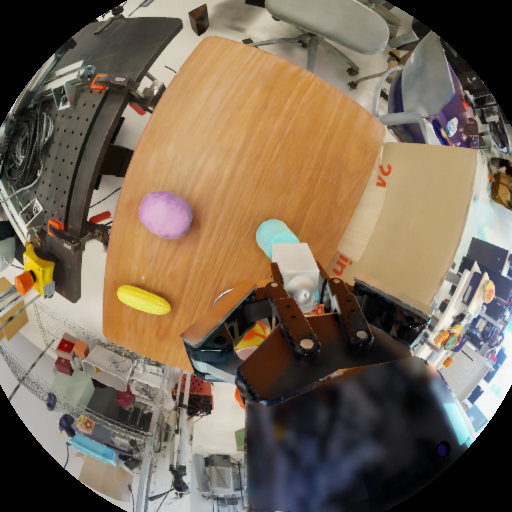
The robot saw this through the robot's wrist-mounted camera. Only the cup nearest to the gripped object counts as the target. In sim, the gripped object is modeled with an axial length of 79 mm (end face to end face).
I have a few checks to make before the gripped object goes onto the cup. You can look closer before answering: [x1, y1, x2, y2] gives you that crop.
[240, 200, 370, 330]
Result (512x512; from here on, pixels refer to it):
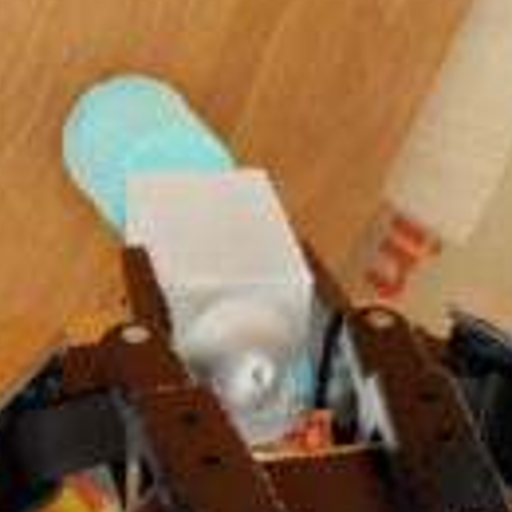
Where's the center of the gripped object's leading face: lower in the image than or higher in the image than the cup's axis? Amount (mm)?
Lower, 3.7 mm
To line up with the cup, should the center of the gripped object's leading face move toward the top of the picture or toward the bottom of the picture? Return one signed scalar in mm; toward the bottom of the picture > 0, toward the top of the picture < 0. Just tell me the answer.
-3.7
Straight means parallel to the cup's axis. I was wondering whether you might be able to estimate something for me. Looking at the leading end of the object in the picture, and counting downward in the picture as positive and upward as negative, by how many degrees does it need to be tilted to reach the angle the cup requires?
+3°
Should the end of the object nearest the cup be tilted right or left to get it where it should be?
left
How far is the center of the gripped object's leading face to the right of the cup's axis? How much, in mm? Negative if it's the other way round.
-0.8
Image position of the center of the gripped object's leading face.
(194, 233)
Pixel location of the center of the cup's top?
(176, 195)
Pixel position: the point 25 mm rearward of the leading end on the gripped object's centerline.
(210, 275)
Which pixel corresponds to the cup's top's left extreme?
(109, 197)
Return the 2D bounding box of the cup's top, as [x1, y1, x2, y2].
[110, 129, 239, 258]
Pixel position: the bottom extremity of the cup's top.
(173, 258)
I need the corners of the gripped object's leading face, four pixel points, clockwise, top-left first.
(125, 170), (264, 167), (256, 292), (126, 297)
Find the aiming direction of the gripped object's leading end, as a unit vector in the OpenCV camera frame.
[0.01, -0.37, 0.93]
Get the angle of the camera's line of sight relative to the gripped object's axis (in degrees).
24 degrees
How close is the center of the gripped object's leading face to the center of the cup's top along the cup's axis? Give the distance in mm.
Unclear from this far: roughly 15 to 38 mm. A closer look would help.
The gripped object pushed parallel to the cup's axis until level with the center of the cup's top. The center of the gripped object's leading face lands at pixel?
(173, 208)
